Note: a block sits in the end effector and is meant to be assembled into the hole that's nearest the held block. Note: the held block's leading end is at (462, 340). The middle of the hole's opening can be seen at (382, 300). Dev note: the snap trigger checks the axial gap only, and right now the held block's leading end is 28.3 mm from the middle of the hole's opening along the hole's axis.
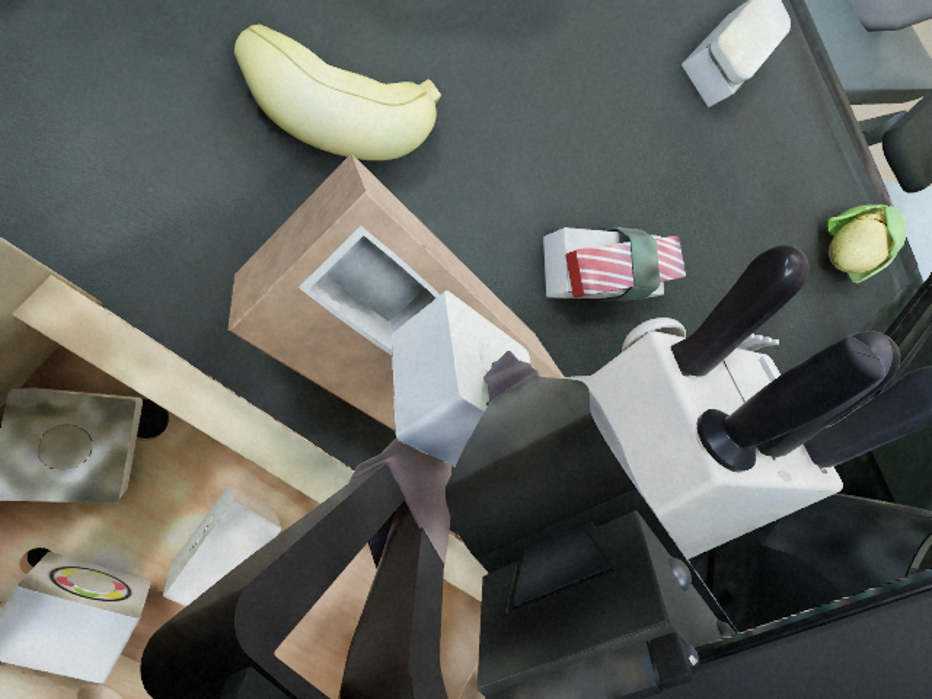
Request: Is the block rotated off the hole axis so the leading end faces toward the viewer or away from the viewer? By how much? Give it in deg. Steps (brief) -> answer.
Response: If it were straight, the block would be seen about 38° from end-on
It's seen about 46° from end-on
Its tail end leans 46 - 38 = 8° away from the viewer, so its leading end points toward the viewer
=> Toward, 8 degrees
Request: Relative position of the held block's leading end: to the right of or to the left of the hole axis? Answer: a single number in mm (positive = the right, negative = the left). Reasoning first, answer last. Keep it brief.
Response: Leading end at (462, 340), hole at (382, 300)
Gap along the axis ≈ 28.3 mm
Pushed straight in, it lands at (439, 294)
Its miss has a component of 54.9 px to the right
Scale that way ≈ 2.98 px/mm
Offset = 54.9 / 2.98 = 18.4 mm
=> 18.4
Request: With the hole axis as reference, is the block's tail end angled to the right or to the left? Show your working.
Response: Leading end at (462, 340)
20 mm back along its center line: (470, 392)
If it were straight, that would be at (482, 382)
The difference has a component of 14.5 px to the left
At about 3.67 px/mm, that's 14.5 / 3.67 = 4.0 mm
Its tail end leans asin(4.0 / 20) = 12° that way, so its leading end points to the right
=> Left
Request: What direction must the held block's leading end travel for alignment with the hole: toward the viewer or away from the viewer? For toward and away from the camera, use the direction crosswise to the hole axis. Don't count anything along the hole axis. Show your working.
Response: Leading end at (462, 340), hole at (382, 300)
Gap along the axis ≈ 28.3 mm
Pushed straight in, it lands at (439, 294)
Its miss has a component of 15.4 px away from the viewer
Scale that way ≈ 2.55 px/mm
Offset = 15.4 / 2.55 = 6.0 mm
=> Toward
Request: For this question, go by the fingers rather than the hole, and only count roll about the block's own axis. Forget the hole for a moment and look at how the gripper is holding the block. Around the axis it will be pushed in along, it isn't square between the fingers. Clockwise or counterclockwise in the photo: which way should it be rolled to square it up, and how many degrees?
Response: clockwise, 9 degrees
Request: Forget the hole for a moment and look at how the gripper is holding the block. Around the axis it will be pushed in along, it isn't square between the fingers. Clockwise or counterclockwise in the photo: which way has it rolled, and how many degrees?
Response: counterclockwise, 9 degrees
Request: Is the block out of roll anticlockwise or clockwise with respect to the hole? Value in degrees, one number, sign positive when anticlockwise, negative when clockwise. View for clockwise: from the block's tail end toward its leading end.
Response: 4
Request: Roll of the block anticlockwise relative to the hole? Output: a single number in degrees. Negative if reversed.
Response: 4
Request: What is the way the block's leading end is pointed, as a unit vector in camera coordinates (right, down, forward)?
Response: [-0.12, -0.73, 0.68]
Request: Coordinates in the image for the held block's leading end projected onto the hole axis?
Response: (398, 348)
